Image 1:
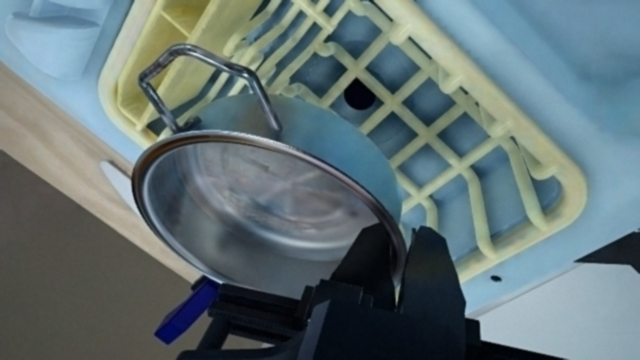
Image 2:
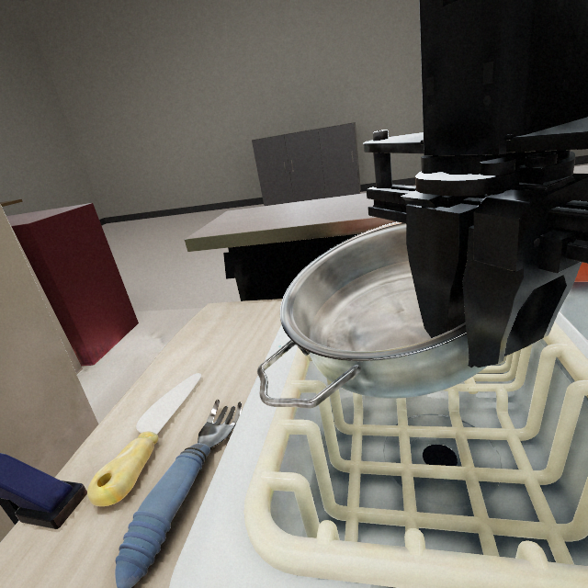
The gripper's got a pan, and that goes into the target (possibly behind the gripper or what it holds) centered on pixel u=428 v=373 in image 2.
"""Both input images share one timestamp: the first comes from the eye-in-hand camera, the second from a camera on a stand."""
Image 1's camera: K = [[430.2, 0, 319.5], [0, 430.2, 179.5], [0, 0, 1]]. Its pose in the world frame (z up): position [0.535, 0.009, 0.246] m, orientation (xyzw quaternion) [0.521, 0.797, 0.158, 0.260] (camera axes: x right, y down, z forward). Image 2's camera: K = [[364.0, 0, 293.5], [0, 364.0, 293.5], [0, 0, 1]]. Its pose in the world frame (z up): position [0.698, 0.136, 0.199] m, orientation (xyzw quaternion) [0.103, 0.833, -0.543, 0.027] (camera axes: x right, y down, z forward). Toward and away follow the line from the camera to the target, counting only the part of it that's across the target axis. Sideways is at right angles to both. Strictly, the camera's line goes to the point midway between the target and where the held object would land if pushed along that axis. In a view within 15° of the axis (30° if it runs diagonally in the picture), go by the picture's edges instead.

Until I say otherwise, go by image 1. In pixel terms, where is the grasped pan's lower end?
(289, 180)
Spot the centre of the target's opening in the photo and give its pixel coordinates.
(336, 165)
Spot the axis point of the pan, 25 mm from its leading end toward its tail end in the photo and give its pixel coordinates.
(269, 230)
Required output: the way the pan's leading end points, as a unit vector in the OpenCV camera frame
[0.26, -0.72, 0.65]
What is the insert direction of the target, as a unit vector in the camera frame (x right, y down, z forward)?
[0.25, -0.52, 0.81]
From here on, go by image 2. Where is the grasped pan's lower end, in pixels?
(404, 325)
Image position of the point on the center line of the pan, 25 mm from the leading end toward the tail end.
(390, 282)
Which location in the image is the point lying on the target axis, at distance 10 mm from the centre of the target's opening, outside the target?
(428, 355)
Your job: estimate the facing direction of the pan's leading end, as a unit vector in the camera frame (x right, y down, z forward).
[0.38, 0.79, 0.48]
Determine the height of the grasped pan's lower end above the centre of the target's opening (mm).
18.0 mm
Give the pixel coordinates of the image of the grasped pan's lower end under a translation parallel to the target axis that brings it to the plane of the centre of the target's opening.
(405, 357)
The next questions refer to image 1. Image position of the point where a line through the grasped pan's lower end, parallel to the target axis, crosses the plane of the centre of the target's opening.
(302, 159)
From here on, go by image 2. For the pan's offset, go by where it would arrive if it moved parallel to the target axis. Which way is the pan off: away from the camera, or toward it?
away
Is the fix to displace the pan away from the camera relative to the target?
No
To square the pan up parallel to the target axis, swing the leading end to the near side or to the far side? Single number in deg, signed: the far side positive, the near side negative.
-10
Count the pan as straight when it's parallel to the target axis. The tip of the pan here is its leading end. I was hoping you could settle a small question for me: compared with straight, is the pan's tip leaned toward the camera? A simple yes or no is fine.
No
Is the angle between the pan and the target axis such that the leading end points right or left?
Right
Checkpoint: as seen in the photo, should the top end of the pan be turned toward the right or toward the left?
right
